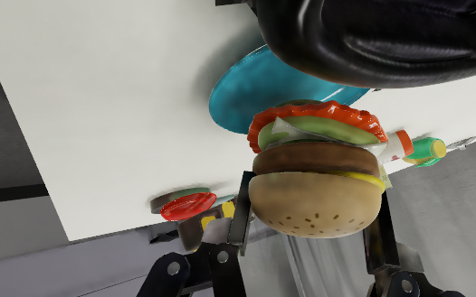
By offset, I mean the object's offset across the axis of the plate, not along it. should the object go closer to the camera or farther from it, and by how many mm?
closer to the camera, 13.3 mm
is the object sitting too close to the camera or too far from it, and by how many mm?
too far from the camera, 13.3 mm
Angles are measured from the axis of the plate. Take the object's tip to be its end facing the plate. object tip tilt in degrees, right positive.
18
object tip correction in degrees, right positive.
-18
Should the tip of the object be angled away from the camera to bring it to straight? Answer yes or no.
no
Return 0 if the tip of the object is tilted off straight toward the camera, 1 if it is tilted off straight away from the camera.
1
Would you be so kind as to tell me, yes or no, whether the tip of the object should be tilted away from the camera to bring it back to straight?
No
